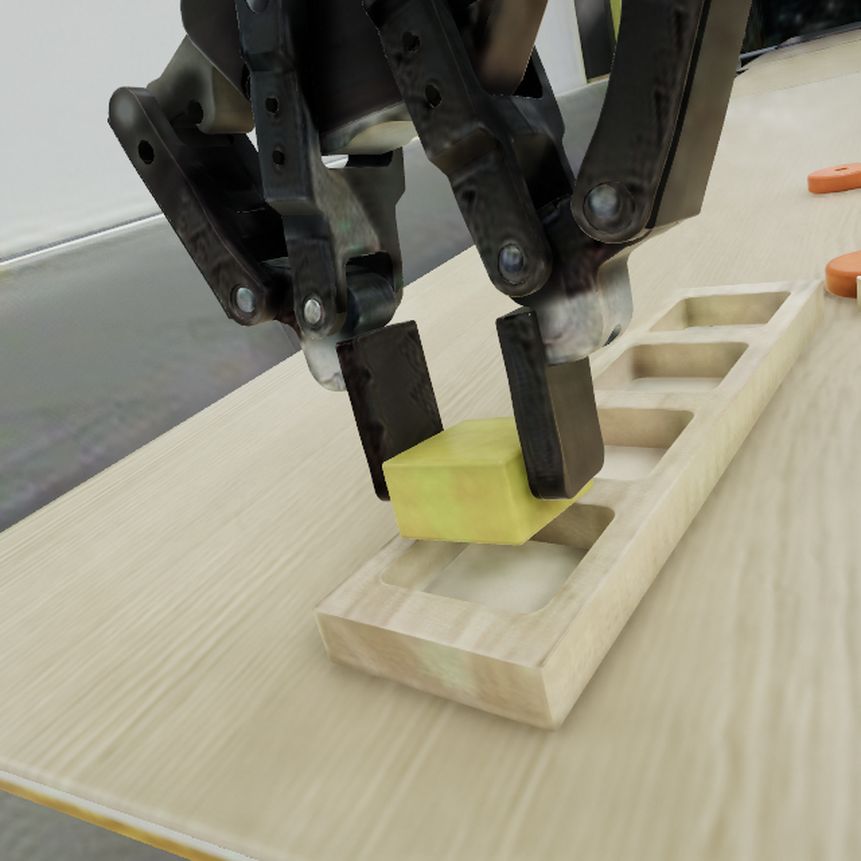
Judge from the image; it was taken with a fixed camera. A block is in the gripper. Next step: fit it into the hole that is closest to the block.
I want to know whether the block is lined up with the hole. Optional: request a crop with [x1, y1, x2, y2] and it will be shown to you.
[280, 330, 690, 740]
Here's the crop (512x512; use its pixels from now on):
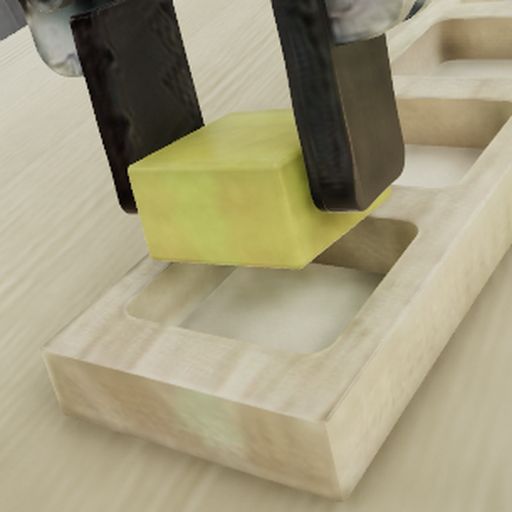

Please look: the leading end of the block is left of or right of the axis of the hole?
right

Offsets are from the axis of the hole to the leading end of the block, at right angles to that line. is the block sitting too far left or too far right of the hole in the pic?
too far right

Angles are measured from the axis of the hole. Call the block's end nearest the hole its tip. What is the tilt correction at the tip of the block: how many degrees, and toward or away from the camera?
9° away from the camera

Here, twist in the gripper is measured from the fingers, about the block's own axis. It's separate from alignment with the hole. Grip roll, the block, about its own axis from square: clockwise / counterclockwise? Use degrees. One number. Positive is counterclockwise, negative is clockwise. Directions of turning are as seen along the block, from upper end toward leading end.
-5

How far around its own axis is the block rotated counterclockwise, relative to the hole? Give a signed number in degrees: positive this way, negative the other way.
0

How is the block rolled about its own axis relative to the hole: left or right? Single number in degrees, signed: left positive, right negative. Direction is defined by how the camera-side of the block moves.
0

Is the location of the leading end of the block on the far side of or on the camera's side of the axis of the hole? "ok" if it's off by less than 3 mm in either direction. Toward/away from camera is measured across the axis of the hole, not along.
far side

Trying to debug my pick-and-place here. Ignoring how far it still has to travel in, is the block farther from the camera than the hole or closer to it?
Farther
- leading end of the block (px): [272, 229]
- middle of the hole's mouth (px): [273, 267]
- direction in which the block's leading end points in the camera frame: [0.24, 0.95, 0.21]
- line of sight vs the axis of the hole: 60°
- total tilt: 9°
